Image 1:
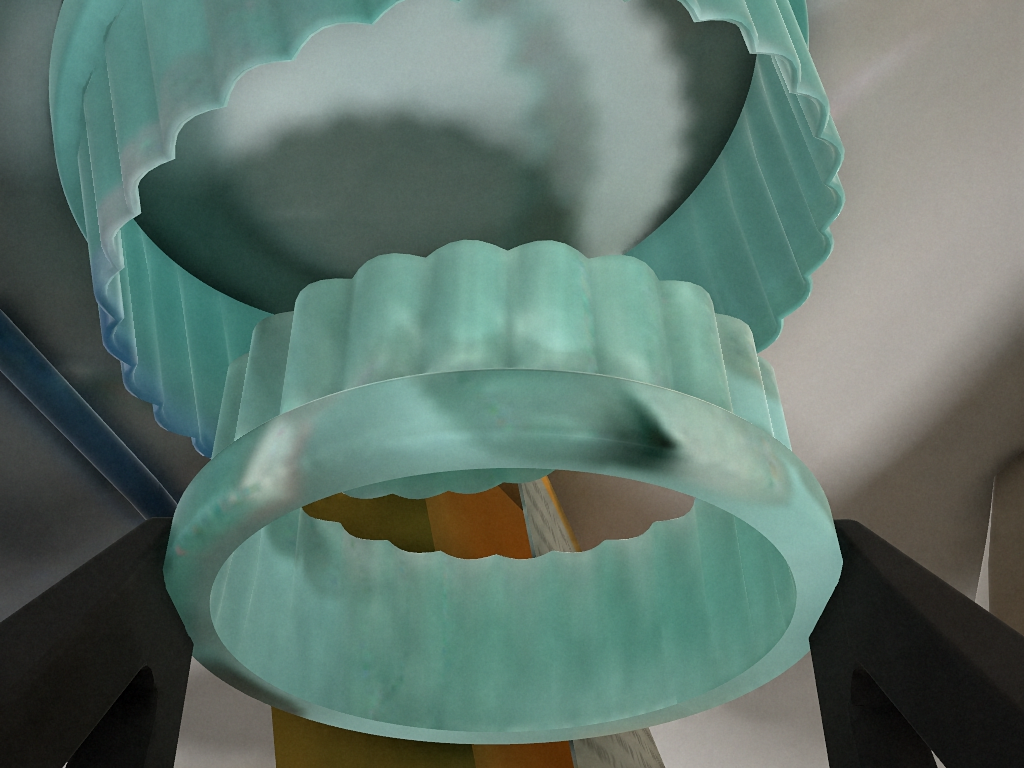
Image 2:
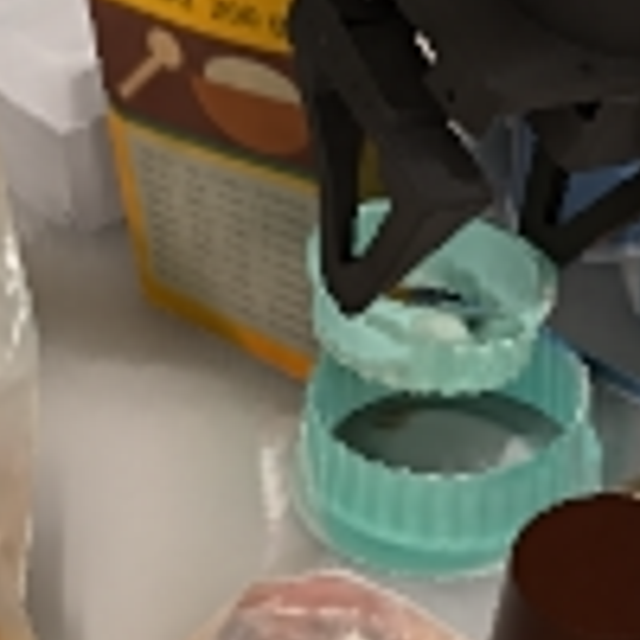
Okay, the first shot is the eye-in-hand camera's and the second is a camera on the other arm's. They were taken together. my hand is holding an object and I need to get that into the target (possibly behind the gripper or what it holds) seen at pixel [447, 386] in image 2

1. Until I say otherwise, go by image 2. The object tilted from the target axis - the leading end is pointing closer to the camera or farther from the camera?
closer
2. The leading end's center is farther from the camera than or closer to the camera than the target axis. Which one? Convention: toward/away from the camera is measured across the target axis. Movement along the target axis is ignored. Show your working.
Image 2: leading end at (422, 337), target at (447, 386)
Image 1: leading end at (500, 429), target at (486, 297)
Let g be the gap along the axis, d the offset away from image 2's camera, and s the offset to the right in image 2
s ≈ -7.2 mm
In image 2 it looks 13.4 mm out along the axis: 0.8 g + 0.61 d = 13.4
In image 1 it looks -2.2 mm across the axis (right is positive): -0.72 d - 0.7 s = -2.2
Solving: g = 9.1 mm, d = 10.1 mm
=> farther
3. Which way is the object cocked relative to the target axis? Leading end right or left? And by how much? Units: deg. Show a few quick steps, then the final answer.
Leading end at (422, 337)
20 mm back along its center line: (432, 272)
If it were straight, that would be at (422, 276)
The difference has a component of 9.9 px right
At about 3.64 px/mm, that's 9.9 / 3.64 = 2.7 mm
Its rear end leans asin(2.7 / 20) = 8° that way, so its leading end points left
=> left, 8°
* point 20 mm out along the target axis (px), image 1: (524, 442)
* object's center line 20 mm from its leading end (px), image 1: (503, 588)
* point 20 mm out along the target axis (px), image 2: (448, 326)
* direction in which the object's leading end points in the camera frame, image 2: [-0.16, 0.74, 0.66]
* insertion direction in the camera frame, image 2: [-0.02, 0.65, 0.76]
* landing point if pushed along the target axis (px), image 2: (422, 363)
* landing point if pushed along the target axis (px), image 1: (485, 367)
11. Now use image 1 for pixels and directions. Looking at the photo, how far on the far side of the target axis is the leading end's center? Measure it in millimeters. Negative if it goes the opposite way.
12.1
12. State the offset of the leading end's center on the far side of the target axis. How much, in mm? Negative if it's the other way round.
12.1
